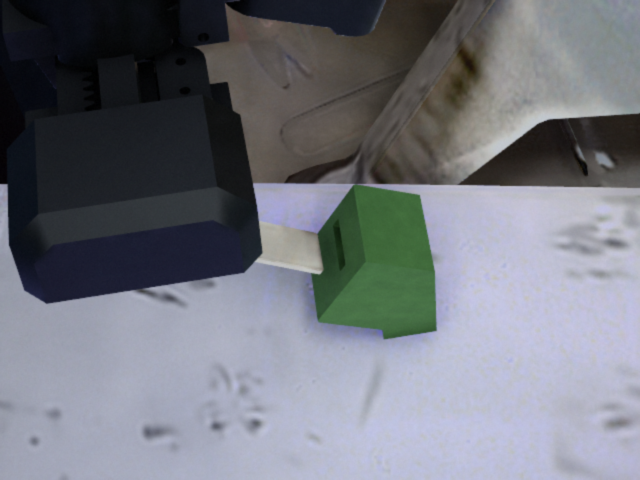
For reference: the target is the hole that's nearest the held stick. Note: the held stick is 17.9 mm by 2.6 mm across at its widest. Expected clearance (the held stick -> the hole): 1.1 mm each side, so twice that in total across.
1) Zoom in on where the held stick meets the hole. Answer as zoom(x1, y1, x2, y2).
zoom(240, 180, 370, 310)
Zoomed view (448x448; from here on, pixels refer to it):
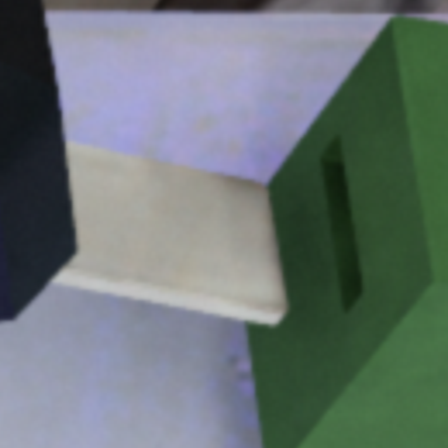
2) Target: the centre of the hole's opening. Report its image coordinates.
[341, 223]
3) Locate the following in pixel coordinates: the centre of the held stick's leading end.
[274, 254]
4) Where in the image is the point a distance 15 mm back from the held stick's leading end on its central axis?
[145, 228]
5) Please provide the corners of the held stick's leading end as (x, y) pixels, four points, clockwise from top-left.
[269, 180], [291, 314], [280, 329], [258, 195]
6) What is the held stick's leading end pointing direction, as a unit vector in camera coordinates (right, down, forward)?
[0.89, 0.18, 0.42]
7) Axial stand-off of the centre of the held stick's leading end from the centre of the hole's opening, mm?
5.7 mm
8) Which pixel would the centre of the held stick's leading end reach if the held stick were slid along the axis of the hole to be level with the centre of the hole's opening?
[324, 261]
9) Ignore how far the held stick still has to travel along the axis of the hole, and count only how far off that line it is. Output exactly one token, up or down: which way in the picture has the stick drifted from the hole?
down
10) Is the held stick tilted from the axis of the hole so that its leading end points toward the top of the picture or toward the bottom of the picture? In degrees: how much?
3 degrees down
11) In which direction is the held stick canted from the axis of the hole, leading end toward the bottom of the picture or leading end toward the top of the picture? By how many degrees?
3 degrees down
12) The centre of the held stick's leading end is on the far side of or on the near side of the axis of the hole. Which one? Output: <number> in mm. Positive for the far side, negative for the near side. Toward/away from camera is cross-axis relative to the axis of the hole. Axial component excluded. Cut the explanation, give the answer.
3.1
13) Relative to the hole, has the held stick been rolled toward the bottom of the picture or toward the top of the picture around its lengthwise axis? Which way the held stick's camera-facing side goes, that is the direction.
Up
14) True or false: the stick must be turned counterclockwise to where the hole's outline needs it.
False
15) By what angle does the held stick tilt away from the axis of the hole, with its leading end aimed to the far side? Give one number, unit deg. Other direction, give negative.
1
